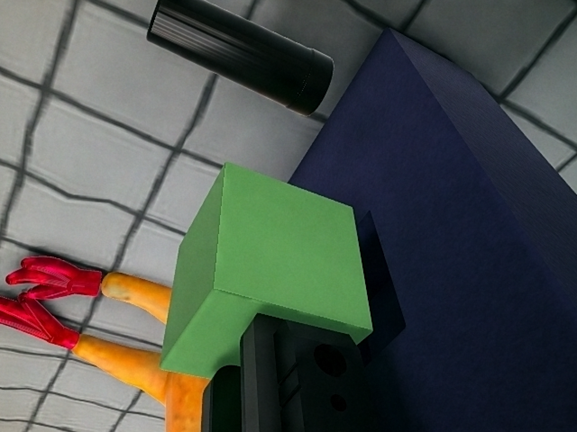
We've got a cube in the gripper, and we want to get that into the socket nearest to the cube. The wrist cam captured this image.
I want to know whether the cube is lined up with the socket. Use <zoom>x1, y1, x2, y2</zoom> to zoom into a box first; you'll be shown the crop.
<zoom>120, 122, 430, 432</zoom>
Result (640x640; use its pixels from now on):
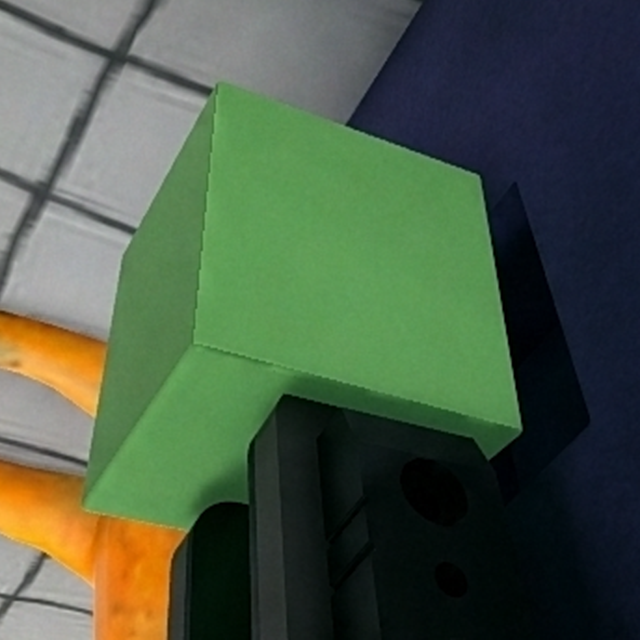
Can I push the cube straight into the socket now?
Not yet. Twist the cube 7 deg counterclockwise, as seen from its back end. Then guide it straight in.
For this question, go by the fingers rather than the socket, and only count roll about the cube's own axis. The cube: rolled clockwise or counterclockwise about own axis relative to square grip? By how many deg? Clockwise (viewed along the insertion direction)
6 deg clockwise
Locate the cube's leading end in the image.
[423, 367]
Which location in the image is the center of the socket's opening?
[464, 381]
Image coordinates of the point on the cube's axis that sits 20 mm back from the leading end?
[276, 326]
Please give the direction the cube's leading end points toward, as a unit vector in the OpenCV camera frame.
[0.89, 0.30, 0.35]
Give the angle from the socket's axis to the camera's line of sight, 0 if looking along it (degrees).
60
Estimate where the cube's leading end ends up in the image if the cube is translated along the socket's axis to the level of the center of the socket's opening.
[461, 379]
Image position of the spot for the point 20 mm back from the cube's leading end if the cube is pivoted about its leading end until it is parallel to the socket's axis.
[277, 322]
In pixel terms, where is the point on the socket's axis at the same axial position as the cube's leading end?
[426, 369]
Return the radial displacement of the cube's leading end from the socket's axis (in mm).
0.8
